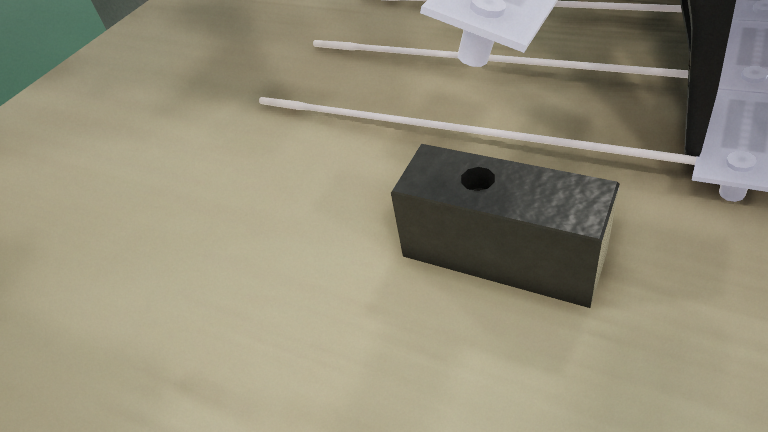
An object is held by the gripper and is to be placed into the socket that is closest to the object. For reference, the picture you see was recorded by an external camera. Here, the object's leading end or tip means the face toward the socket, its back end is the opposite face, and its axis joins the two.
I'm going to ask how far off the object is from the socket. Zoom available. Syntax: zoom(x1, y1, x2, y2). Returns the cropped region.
zoom(310, 0, 580, 270)
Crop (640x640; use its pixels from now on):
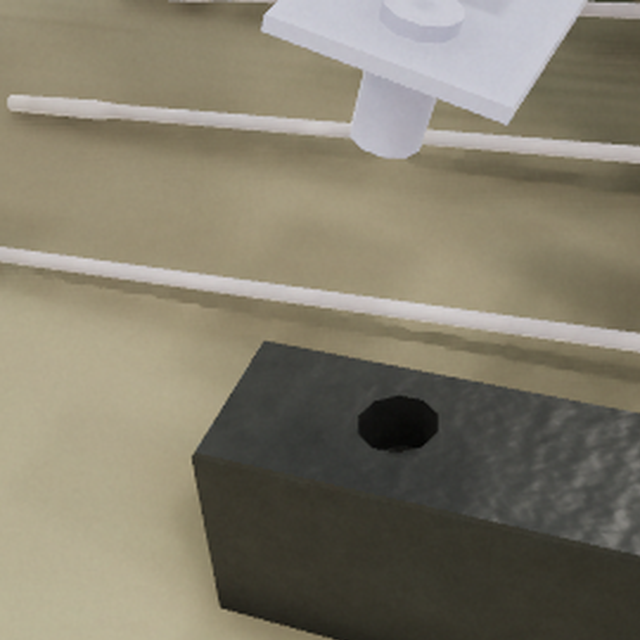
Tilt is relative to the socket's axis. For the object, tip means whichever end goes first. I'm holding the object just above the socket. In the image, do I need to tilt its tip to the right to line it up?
Yes
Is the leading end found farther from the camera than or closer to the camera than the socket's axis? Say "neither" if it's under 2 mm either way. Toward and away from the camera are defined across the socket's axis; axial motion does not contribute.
neither
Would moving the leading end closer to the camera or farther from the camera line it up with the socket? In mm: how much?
0.3 mm farther
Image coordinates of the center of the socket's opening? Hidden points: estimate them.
[397, 423]
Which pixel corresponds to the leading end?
[385, 137]
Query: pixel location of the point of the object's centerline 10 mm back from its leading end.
[417, 27]
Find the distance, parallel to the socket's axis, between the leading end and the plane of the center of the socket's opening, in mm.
33.2 mm
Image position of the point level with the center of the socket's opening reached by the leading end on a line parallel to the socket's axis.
[398, 426]
